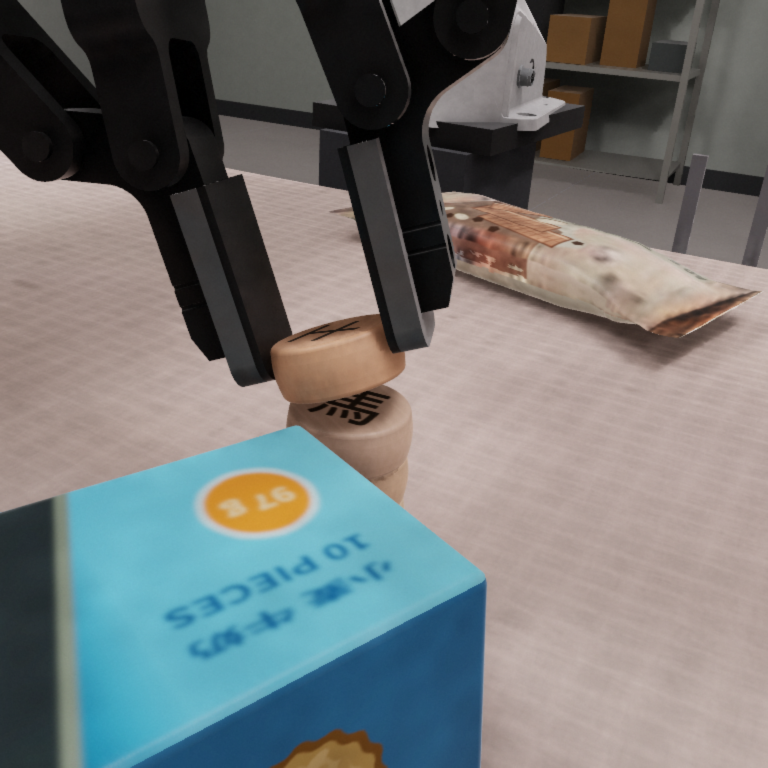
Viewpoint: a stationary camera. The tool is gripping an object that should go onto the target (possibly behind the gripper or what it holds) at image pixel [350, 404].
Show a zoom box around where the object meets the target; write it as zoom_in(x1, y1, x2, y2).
zoom_in(230, 260, 490, 520)
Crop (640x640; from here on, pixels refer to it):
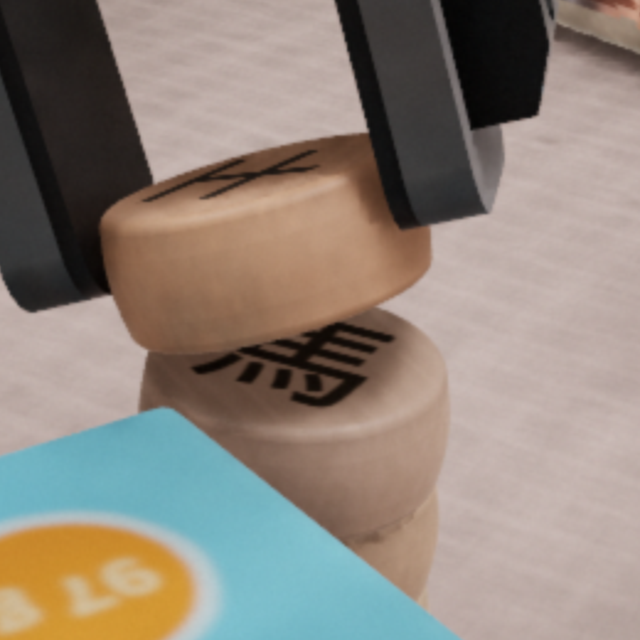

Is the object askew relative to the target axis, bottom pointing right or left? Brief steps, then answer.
Bottom at [284, 303]
10 mm back along its center line: [251, 181]
If it were straight, that would be at [288, 185]
The difference has a component of 38.3 px left
At about 13.09 px/mm, that's 38.3 / 13.09 = 2.9 mm
Its back end leans asin(2.9 / 10) = 17° that way, so its bottom points right
So: right

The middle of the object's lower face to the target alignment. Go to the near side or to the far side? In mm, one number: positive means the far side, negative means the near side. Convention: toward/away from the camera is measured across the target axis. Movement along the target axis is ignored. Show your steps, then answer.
Bottom at [284, 303], target at [297, 355]
Gap along the axis ≈ 5.7 mm
Pushed straight on, it lands at [281, 366]
Its miss has a component of 12.1 px to the near side
Scale that way ≈ 5.93 px/mm
Offset = 12.1 / 5.93 = 2.0 mm
So: +2.0

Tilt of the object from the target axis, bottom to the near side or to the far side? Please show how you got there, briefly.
If it were straight, the object would be seen about 63° from end-on
It's seen about 77° from end-on
Its back end leans 77 - 63 = 14° to the far side, so its bottom points to the near side
So: near side
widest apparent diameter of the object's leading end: 314 px
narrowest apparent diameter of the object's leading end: 69 px
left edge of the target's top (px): [144, 349]
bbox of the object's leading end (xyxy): [132, 253, 435, 358]
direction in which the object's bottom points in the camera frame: [0.25, 0.94, 0.23]
